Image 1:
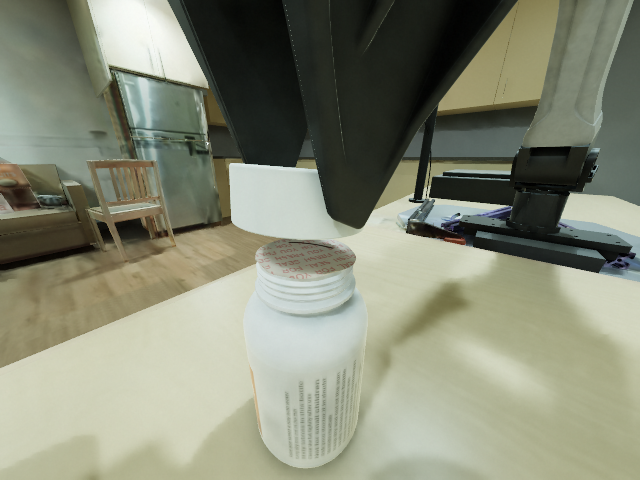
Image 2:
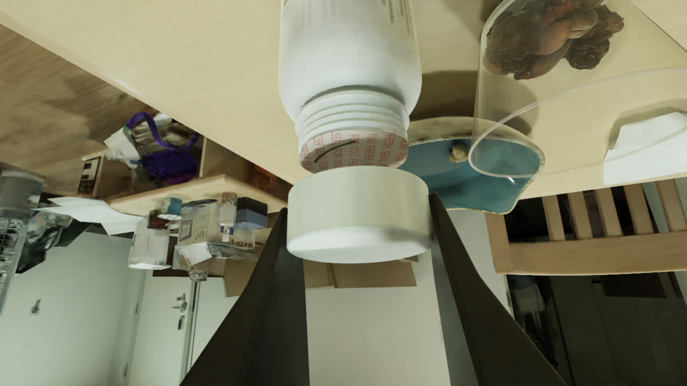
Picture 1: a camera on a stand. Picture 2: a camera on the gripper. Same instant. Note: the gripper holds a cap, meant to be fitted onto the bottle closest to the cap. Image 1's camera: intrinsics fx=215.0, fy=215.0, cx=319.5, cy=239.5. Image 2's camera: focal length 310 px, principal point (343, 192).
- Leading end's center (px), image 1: (300, 219)
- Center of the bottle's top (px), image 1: (304, 252)
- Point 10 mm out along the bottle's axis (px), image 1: (304, 227)
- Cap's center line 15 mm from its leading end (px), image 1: (302, 174)
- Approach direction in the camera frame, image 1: [-0.01, 0.94, 0.35]
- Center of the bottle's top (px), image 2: (354, 159)
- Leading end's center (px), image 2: (357, 198)
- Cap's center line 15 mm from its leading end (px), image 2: (359, 243)
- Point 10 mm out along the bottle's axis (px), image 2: (356, 187)
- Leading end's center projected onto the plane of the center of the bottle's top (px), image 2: (355, 161)
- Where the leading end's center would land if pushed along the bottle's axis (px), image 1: (301, 253)
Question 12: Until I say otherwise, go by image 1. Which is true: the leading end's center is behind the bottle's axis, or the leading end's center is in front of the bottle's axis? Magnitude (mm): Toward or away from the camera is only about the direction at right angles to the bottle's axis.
In front, 1.0 mm
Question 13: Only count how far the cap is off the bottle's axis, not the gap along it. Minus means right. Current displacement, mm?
1.4 mm
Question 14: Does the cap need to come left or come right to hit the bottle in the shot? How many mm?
Right, 1.4 mm
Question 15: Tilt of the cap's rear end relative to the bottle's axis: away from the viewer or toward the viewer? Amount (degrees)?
Away, 2 degrees
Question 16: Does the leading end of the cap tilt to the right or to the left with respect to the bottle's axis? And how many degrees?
Left, 4 degrees
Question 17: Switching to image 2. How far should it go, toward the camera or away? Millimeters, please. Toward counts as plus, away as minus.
+1.7 mm
